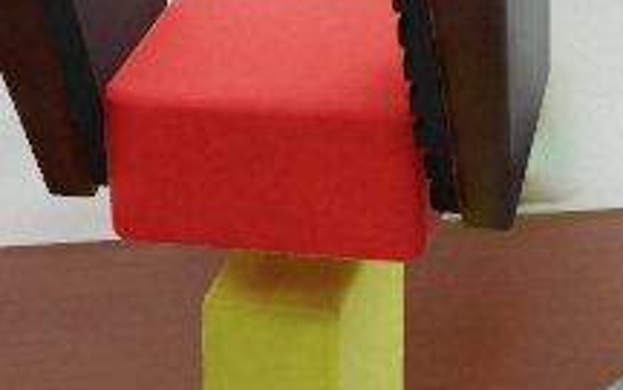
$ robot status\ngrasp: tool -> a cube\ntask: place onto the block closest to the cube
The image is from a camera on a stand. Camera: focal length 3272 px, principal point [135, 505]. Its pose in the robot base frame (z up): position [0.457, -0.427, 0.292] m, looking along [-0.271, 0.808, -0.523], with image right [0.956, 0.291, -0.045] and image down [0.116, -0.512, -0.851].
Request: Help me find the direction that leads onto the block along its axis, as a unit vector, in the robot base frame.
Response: [0.00, 0.00, -1.00]
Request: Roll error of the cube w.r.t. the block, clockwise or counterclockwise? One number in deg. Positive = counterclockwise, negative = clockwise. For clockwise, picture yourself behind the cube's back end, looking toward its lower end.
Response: 0
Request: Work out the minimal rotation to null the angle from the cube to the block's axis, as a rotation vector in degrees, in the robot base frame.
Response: [1, 1, 0]
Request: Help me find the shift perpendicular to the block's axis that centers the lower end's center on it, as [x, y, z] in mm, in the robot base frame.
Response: [-0.5, 2.5, 0.0]
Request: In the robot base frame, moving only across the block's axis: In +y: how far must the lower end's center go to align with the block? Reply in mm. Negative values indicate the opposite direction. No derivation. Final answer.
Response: +2.5
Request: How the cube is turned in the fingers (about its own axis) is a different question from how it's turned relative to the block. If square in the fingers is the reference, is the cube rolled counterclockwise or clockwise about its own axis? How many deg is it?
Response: 0°
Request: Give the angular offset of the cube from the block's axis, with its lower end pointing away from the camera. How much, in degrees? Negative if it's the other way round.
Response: -1
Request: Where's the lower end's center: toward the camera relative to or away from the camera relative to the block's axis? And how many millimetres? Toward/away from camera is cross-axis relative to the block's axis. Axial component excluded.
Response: Toward, 2.5 mm
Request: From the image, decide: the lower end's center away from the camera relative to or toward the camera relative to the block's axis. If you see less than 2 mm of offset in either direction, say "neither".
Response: Toward
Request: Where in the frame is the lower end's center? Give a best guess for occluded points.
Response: [302, 187]
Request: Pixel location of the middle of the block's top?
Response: [305, 239]
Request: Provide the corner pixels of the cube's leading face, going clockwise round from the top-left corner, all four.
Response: [195, 114], [489, 133], [421, 269], [106, 244]
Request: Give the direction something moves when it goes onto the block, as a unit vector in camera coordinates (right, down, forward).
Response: [0.04, 0.85, 0.52]
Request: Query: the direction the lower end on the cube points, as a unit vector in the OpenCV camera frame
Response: [0.06, 0.86, 0.51]
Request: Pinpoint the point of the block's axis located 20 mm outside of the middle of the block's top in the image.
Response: [302, 46]
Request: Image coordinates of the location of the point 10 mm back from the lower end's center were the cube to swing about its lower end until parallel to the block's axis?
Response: [300, 90]
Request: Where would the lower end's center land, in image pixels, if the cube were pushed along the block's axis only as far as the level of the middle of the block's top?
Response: [304, 251]
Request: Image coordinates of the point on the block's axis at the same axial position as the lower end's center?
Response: [304, 175]
